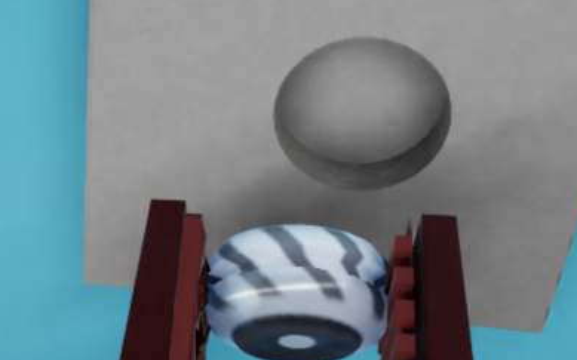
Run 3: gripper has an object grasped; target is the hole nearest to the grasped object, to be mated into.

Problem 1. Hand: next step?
Swing the object's back end 2 degrees right and 27 degrees towards the camera, pivoting on its leading end. Shift the object 8.4 mm right and 8.0 mm towards the camera. Then push it straight in.
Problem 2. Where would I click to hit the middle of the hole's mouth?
(362, 117)
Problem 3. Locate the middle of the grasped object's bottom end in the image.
(299, 251)
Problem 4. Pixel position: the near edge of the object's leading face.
(295, 213)
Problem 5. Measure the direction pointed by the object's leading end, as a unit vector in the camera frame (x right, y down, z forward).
[0.04, -0.86, 0.50]
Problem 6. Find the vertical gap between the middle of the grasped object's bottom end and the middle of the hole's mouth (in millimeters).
18.9 mm
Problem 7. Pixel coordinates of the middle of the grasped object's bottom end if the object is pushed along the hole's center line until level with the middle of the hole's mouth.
(301, 168)
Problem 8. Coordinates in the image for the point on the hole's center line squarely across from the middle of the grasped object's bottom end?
(367, 196)
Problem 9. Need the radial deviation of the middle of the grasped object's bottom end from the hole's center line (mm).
11.5 mm
